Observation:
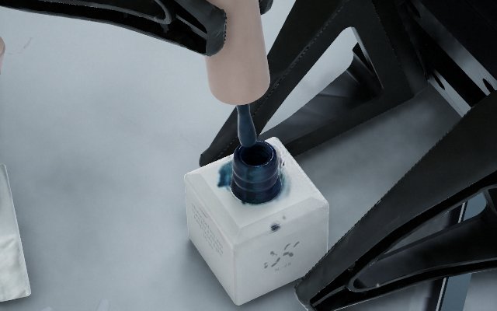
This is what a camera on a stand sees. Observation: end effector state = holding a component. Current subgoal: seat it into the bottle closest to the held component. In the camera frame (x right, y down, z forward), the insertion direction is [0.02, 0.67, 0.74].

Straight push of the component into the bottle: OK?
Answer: No. Tilt the component's back end 4.3° right and 4.7° away from the camera, pivoting on its leading end. Shift the component 1.7 mm right and 1.2 mm toward the camera. Then guide it straight in.

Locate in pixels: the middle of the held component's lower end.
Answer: (248, 143)

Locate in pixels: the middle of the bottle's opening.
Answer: (255, 153)

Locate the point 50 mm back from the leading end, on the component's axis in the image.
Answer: (229, 13)

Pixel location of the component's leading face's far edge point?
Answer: (248, 136)

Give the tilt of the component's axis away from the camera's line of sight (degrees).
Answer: 38.3°

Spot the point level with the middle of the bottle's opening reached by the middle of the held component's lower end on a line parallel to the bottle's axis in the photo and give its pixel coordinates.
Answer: (248, 150)
